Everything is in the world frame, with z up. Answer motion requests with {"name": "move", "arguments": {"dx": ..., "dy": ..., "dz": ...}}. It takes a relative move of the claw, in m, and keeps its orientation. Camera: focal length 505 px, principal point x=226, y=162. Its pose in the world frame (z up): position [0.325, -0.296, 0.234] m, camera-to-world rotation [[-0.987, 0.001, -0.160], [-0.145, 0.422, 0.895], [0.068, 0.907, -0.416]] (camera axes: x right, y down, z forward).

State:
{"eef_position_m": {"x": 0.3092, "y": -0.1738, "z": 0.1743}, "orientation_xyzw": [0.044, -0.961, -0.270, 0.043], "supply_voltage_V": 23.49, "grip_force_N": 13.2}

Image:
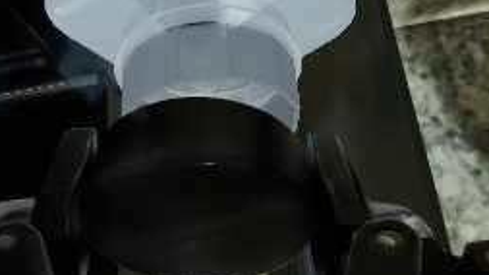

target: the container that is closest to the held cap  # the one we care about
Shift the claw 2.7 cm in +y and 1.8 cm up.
{"name": "move", "arguments": {"dx": 0.0000, "dy": 0.0270, "dz": 0.0180}}
